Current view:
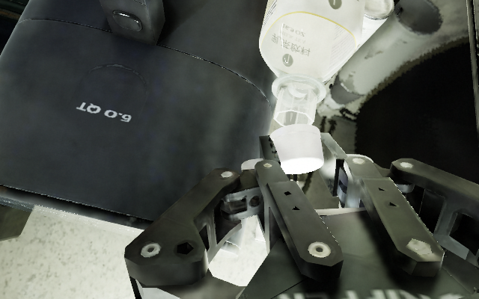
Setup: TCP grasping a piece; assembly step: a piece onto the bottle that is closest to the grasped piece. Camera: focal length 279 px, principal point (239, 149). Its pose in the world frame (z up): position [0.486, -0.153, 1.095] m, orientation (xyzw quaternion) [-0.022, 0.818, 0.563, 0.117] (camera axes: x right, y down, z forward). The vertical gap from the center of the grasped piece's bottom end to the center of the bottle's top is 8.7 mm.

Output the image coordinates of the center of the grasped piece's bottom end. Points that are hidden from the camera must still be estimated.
(294, 135)
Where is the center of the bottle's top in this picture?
(293, 120)
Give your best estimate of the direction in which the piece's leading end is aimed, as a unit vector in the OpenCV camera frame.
[-0.04, -0.92, 0.39]
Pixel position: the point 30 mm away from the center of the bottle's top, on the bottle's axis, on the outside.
(285, 167)
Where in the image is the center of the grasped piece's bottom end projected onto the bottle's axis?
(291, 133)
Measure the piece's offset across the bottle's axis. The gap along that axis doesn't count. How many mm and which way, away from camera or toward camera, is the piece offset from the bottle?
2.1 mm away from the camera.
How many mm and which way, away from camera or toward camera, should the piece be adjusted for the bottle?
2.1 mm toward the camera.
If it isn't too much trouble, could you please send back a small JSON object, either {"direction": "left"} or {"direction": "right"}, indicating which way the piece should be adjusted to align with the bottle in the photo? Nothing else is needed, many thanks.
{"direction": "left"}
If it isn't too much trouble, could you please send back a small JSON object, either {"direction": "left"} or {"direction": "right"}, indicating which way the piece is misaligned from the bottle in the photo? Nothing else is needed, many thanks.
{"direction": "right"}
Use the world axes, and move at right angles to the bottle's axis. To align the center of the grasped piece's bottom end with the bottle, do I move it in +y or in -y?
-y
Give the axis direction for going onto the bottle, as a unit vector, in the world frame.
[0.00, 0.00, -1.00]
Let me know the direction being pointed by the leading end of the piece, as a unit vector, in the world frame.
[0.26, 0.02, -0.96]
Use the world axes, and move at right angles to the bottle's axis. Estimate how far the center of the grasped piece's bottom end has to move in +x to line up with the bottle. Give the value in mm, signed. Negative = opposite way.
2.0
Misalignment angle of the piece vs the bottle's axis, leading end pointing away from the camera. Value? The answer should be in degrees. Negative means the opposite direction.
1
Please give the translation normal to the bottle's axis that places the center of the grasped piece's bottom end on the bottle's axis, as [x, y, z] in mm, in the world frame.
[2.0, -2.1, 0.0]
